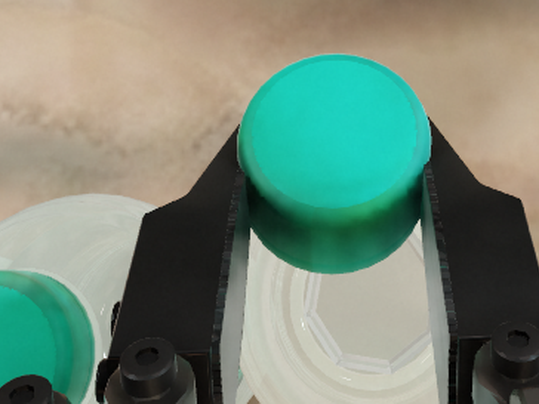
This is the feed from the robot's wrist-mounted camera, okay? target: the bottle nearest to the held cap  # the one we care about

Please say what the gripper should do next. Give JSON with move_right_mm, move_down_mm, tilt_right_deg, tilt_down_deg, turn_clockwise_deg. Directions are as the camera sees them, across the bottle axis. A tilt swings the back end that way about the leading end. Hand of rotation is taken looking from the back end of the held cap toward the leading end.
{"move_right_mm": 7.1, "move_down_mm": 17.3, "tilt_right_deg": -1, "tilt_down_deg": 22, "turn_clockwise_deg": 0}

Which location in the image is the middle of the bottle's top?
(374, 296)

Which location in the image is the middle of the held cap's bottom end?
(334, 184)

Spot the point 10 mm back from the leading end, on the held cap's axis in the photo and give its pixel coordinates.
(334, 154)

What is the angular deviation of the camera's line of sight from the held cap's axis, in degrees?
27.0

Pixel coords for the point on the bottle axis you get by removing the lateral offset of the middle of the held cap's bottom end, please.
(375, 296)

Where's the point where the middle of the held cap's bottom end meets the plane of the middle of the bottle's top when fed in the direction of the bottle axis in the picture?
(337, 192)
